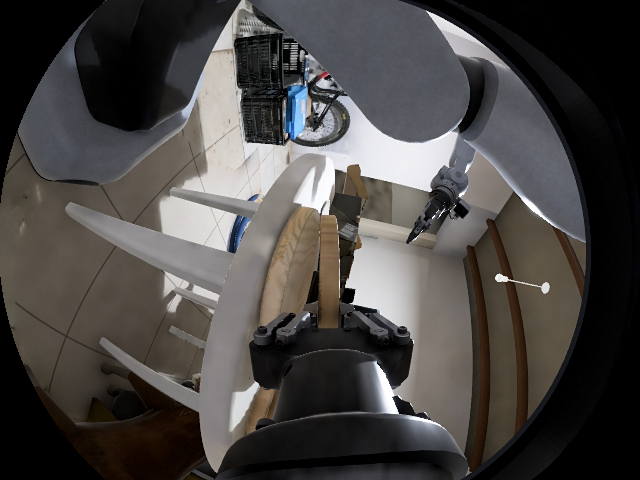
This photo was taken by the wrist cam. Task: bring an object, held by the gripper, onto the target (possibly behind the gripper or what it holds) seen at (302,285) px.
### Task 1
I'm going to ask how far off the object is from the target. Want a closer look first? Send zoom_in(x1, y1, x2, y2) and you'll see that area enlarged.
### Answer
zoom_in(210, 160, 450, 400)
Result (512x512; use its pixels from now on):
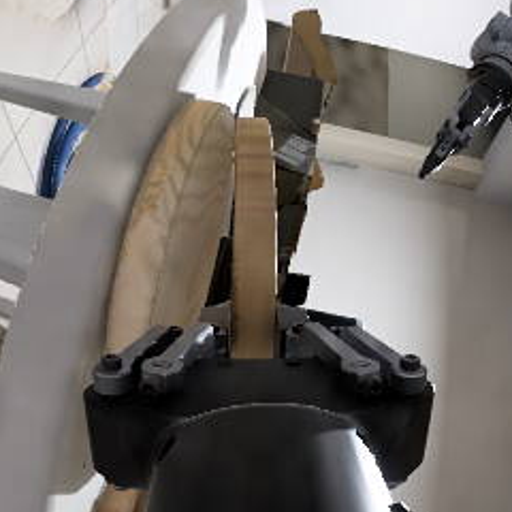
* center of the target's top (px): x=196, y=267
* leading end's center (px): x=233, y=278
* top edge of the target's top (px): x=234, y=115
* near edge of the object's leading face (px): x=231, y=275
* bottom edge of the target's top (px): x=160, y=419
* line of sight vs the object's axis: 90 deg
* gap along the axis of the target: 22.8 mm
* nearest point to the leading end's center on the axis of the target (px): x=232, y=275
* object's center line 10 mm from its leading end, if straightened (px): x=248, y=281
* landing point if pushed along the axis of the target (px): x=198, y=270
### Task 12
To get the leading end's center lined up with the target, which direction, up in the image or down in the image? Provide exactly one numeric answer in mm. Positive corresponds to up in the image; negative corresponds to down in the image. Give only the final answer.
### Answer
+1.4
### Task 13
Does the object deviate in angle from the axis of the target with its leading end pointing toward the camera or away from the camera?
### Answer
toward
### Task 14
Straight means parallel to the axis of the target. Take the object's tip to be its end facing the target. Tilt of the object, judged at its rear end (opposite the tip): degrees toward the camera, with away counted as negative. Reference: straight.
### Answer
-3°
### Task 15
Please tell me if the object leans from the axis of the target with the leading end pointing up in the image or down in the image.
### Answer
down
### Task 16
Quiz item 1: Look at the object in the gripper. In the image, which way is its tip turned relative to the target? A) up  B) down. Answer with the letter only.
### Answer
B
